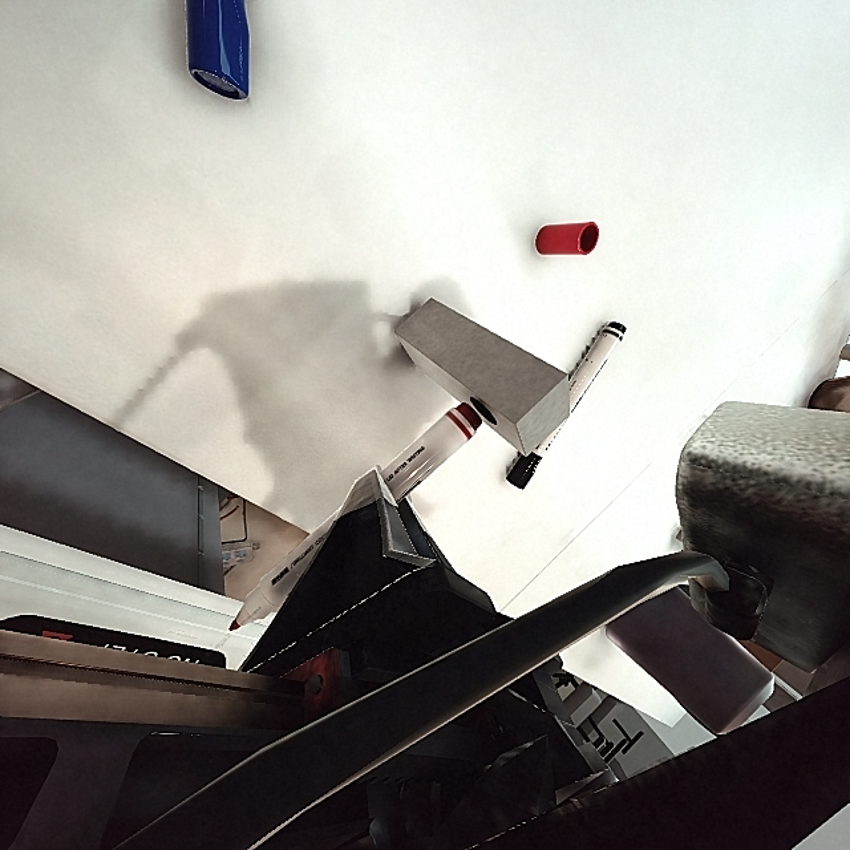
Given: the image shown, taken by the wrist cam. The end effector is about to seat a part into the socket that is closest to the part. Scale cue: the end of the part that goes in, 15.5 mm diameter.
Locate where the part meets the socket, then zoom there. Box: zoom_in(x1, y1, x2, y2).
zoom_in(390, 360, 550, 520)
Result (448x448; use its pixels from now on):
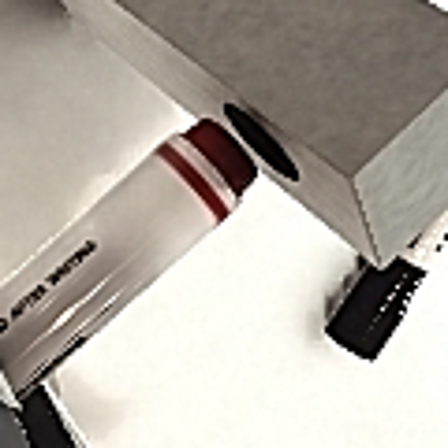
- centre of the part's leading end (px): (234, 146)
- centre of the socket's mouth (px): (260, 142)
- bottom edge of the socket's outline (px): (298, 181)
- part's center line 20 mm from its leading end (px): (136, 233)
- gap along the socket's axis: 3 mm
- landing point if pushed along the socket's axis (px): (247, 134)
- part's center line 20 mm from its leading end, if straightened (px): (138, 235)
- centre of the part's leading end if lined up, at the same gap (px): (246, 154)
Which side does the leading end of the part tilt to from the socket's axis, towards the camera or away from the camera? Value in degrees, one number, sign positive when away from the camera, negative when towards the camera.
-0.6
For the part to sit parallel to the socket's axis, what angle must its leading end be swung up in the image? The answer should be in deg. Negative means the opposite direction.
1.2
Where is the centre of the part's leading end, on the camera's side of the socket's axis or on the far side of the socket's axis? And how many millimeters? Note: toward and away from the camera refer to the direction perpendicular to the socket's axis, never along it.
Can't tell exactly from this view: probably between 4 mm to the camera's side and 7 mm to the far side. I'd look again from closer, or from another side.
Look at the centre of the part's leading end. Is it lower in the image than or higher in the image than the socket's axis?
higher
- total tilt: 1.3°
